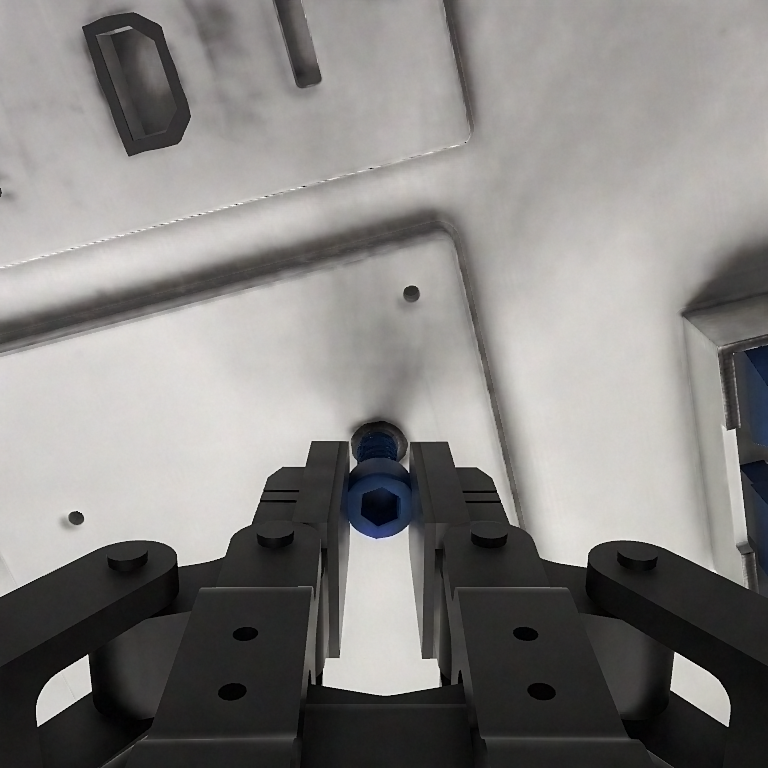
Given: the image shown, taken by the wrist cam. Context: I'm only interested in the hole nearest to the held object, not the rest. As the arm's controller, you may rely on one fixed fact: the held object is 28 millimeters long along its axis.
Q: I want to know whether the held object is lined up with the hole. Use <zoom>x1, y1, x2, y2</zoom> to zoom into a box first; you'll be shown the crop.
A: <zoom>320, 390, 450, 520</zoom>
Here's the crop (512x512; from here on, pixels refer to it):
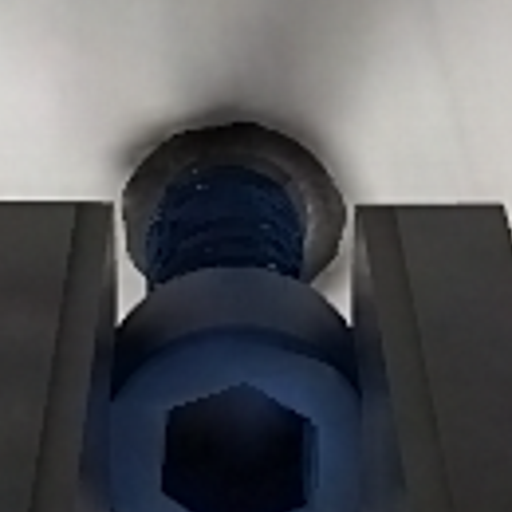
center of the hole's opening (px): (232, 220)
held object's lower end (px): (225, 234)
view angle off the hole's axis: 27 degrees
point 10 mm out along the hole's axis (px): (235, 309)
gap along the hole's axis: 1.1 mm
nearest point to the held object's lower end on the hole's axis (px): (232, 230)
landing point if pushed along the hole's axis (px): (224, 224)
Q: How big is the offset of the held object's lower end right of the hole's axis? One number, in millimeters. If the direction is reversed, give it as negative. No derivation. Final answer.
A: -0.4
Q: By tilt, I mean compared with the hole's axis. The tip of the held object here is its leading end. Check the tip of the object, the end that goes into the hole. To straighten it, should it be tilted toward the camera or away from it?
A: Toward the camera
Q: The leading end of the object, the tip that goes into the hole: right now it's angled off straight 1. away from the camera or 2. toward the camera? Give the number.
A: 1
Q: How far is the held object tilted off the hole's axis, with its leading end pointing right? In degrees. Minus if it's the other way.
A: 0
